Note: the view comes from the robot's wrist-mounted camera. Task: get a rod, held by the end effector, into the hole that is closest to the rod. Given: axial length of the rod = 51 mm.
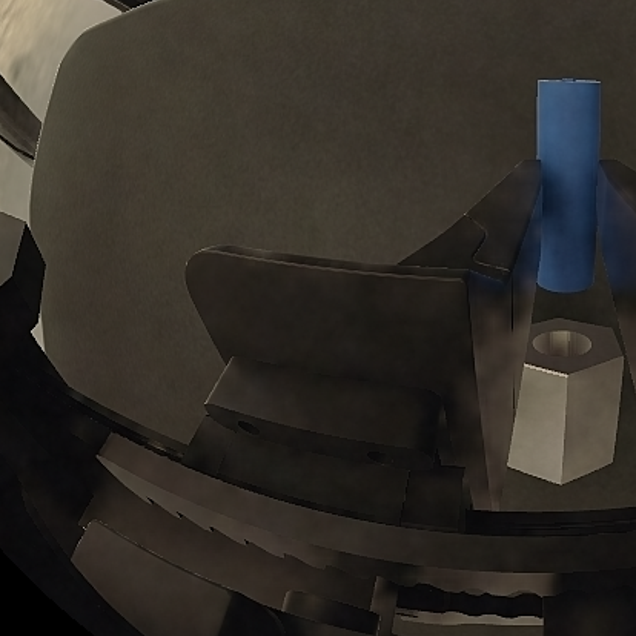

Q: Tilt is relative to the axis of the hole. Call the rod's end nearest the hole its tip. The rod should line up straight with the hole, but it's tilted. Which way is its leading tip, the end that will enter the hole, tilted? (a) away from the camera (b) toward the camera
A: a
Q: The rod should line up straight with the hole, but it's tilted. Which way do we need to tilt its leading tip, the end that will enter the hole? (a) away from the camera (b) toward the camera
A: b
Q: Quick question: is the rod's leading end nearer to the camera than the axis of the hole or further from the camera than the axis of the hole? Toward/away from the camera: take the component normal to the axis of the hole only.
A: Nearer
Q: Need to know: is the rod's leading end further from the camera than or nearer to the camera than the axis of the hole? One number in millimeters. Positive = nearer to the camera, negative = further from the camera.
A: 9.2
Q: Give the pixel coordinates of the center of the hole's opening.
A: x=562, y=343
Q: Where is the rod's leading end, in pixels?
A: x=565, y=283
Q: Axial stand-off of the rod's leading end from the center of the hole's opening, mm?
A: 22.0 mm
